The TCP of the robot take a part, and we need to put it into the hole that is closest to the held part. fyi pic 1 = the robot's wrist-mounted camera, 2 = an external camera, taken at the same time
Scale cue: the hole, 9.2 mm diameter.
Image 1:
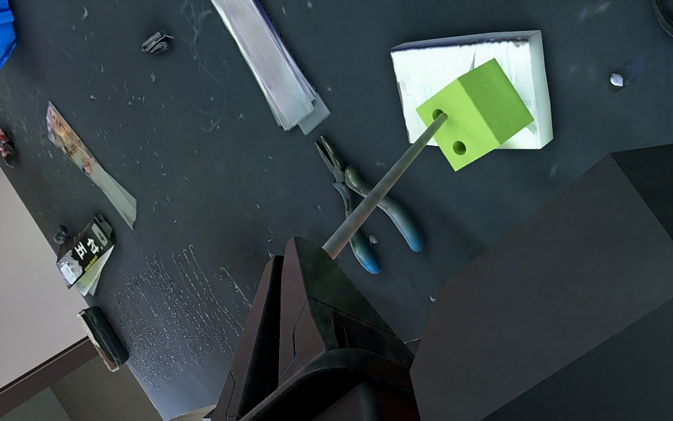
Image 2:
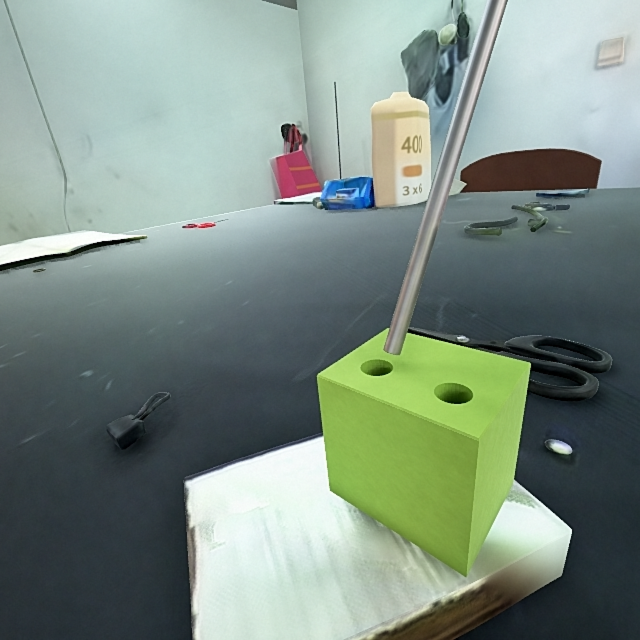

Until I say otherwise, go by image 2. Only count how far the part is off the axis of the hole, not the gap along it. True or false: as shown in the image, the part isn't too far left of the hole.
True
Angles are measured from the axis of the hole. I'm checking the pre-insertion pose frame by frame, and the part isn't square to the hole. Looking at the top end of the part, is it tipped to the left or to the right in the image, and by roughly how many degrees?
To the right, about 17.7°
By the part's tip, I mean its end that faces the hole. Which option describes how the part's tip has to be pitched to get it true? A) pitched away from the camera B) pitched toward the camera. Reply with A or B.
A
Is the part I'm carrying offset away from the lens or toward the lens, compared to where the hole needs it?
It's offset away from the lens.
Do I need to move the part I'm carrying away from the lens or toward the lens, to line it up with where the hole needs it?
I need to move it toward the lens.
